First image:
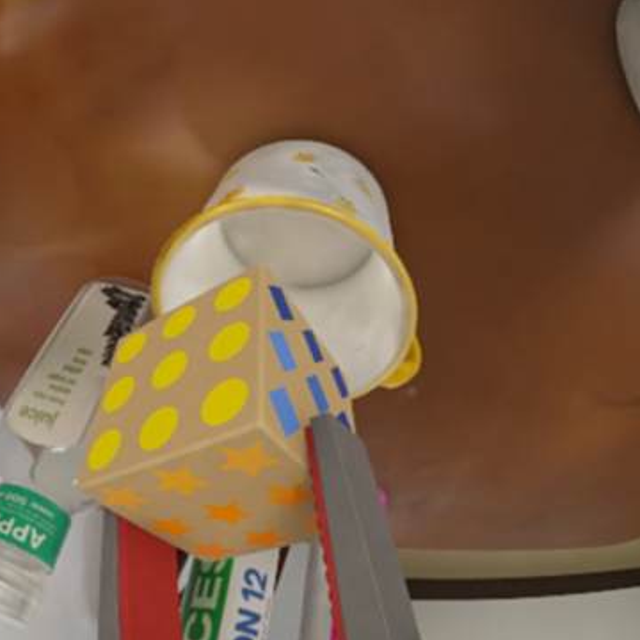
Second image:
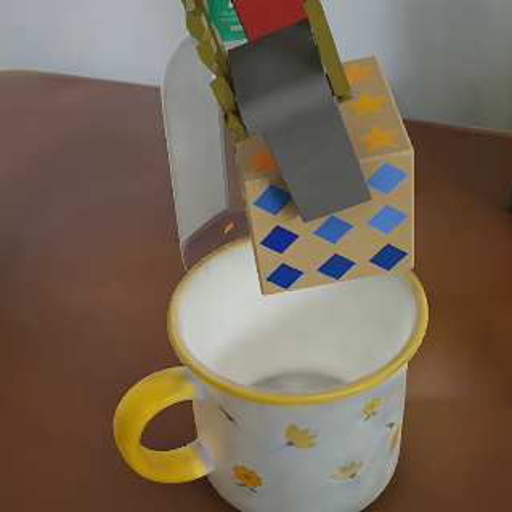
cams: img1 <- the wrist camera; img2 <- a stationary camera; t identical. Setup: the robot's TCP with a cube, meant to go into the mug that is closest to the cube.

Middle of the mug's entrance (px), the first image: (279, 321)
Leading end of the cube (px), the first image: (235, 358)
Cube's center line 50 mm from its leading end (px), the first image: (227, 493)
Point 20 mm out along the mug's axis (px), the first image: (273, 357)
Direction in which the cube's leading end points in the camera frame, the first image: [0.02, -0.71, 0.70]
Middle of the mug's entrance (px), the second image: (295, 304)
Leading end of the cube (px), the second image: (323, 232)
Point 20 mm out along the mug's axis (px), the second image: (293, 266)
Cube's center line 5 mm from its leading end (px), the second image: (323, 223)
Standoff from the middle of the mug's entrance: 30.4 mm
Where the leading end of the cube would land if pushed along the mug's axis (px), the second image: (324, 292)
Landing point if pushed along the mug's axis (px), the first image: (250, 302)
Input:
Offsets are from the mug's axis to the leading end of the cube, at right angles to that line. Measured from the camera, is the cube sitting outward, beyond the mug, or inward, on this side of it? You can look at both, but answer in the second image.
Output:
Outward
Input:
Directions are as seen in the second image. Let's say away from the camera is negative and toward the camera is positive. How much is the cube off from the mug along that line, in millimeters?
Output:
-7.2 mm
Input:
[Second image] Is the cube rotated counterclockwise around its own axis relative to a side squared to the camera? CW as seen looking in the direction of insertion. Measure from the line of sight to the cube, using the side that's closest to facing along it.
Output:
Yes
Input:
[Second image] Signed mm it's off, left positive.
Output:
-11.6 mm
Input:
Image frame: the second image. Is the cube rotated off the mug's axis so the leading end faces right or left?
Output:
Right
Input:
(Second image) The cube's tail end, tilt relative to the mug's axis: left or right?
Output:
Left
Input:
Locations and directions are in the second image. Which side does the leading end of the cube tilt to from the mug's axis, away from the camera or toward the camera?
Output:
Away
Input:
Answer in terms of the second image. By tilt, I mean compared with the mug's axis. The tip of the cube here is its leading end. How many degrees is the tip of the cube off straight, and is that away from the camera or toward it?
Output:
7°, away from the camera
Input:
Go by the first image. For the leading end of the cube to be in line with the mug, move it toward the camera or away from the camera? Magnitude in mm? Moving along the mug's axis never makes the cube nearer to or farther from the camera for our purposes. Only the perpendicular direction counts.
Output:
Away, 5.9 mm
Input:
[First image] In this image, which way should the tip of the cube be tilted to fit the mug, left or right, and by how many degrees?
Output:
Right, 8 degrees
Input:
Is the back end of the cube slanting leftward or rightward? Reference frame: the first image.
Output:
It slants rightward.
